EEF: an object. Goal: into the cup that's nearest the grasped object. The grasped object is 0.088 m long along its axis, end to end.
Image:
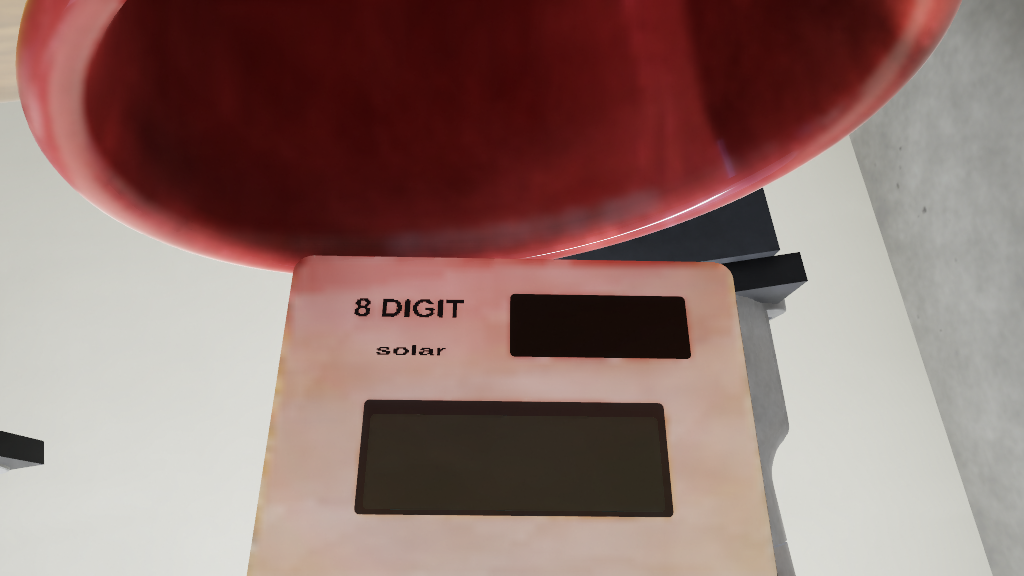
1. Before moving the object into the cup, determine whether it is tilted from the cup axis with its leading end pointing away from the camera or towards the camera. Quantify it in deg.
Away, 15°

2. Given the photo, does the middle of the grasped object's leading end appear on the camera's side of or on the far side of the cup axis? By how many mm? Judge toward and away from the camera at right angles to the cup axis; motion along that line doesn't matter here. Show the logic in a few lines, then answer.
Leading end at [518, 265], cup at [513, 141]
Gap along the axis ≈ 6.7 mm
Pushed straight in, it lands at [509, 218]
Its miss has a component of 73.6 px away from the camera
Scale that way ≈ 3.31 px/mm
Offset = 73.6 / 3.31 = 22.2 mm
=> Far side, 22.2 mm

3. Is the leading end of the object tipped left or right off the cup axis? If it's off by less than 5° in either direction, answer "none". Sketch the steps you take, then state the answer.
Leading end at [518, 265]
30 mm back along its center line: [512, 494]
If it were straight, that would be at [561, 500]
The difference has a component of 44.2 px left
At about 8.62 px/mm, that's 44.2 / 8.62 = 5.1 mm
Its rear end leans asin(5.1 / 30) = 10° that way, so its leading end points right
=> Right

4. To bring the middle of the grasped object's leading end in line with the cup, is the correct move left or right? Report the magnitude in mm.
Right, 2.1 mm

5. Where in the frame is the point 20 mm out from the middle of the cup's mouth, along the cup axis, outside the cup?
[547, 321]

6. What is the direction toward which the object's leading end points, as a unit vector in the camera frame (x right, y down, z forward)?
[0.03, -0.87, 0.50]

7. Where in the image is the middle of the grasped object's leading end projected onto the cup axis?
[524, 199]

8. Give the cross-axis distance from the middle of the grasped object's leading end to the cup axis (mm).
22.3 mm
